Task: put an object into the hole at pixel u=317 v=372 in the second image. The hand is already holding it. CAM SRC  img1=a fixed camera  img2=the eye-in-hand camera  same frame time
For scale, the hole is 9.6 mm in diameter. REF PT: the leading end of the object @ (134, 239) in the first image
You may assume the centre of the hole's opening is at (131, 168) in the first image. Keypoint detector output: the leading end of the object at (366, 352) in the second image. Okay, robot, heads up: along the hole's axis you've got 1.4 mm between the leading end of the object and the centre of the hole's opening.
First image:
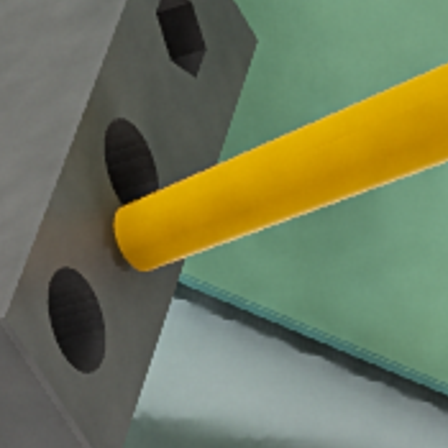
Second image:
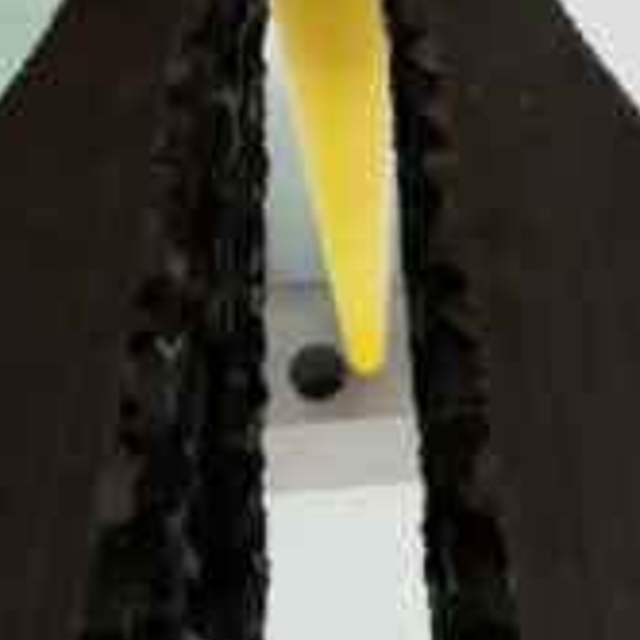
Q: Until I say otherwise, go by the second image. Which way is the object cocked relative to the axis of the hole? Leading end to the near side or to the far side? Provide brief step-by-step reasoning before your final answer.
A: Leading end at (366, 352)
50 mm back along its center line: (358, 259)
If it were straight, that would be at (358, 220)
The difference has a component of 37.1 px to the near side
At about 6.73 px/mm, that's 37.1 / 6.73 = 5.5 mm
Its tail end leans asin(5.5 / 50) = 6° that way, so its leading end points to the far side
Final answer: Far side
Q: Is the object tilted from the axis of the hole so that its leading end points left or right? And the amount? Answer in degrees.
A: Right, 1 deg
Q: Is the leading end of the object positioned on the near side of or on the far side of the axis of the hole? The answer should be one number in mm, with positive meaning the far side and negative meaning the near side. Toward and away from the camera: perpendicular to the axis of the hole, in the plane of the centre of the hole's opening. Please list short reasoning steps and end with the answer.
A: The second image: leading end at (366, 352), hole at (317, 372)
The first image: leading end at (134, 239), hole at (131, 168)
Let g be the gap along the axis, d the offset away from the second image's camera, and s the offset to the right in the second image
s ≈ 8.4 mm
In the second image it looks 1.7 mm out along the axis: 0.34 g + 0.94 d - 0.04 s = 1.7
In the first image it looks -1.5 mm out along the axis: 0.89 g + 0.26 d - 0.38 s = -1.5
Solving: g = 1.4 mm, d = 1.7 mm
Final answer: +1.7
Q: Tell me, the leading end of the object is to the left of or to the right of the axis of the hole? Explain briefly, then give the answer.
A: Leading end at (366, 352), hole at (317, 372)
Gap along the axis ≈ 1.4 mm
Pushed straight in, it lands at (366, 356)
Its miss has a component of 50.4 px right
Scale that way ≈ 6.02 px/mm
Offset = 50.4 / 6.02 = 8.4 mm
Final answer: Right
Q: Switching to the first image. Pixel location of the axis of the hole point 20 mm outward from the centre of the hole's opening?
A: (325, 112)
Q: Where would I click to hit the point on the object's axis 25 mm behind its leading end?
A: (369, 144)
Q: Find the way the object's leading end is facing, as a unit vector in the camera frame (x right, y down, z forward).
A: [-0.74, 0.34, 0.58]
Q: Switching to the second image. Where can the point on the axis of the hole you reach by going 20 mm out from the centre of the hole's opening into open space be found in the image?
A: (311, 326)
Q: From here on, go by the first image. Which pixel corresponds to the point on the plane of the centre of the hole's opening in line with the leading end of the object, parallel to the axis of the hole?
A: (121, 242)
